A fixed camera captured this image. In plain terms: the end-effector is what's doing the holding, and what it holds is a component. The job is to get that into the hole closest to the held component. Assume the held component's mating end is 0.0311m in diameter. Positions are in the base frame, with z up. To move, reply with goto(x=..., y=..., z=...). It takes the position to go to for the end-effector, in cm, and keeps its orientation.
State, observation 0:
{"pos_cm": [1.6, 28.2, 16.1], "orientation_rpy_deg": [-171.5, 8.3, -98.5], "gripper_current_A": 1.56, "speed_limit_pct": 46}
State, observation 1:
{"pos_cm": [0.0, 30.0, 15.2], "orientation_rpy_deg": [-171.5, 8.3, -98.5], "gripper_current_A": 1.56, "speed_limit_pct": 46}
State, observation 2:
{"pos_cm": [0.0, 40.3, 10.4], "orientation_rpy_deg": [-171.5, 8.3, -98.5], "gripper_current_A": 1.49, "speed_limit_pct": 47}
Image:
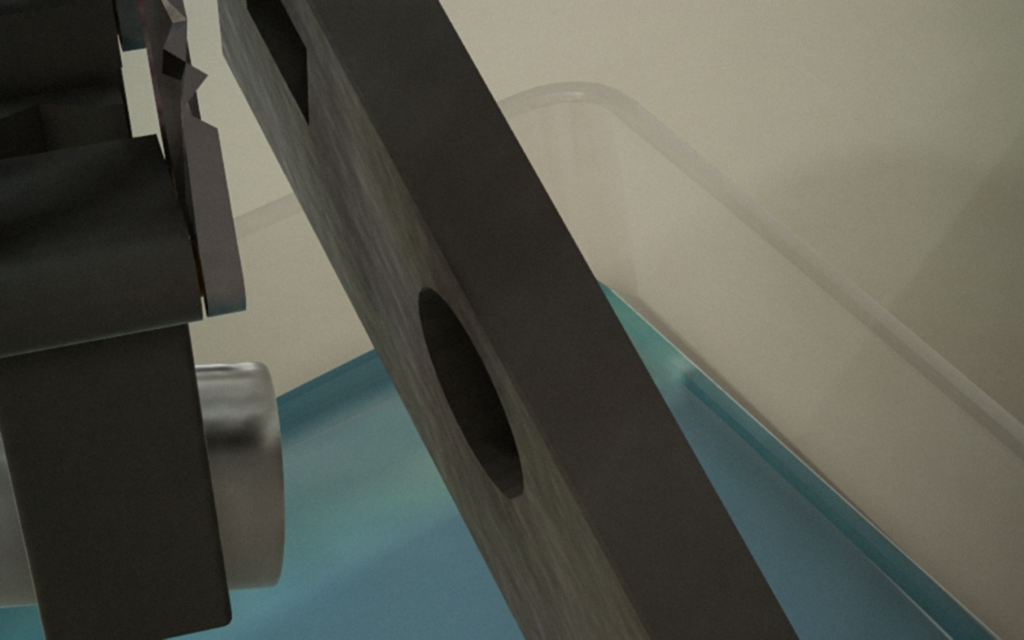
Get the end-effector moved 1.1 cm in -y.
goto(x=0.0, y=39.2, z=10.4)
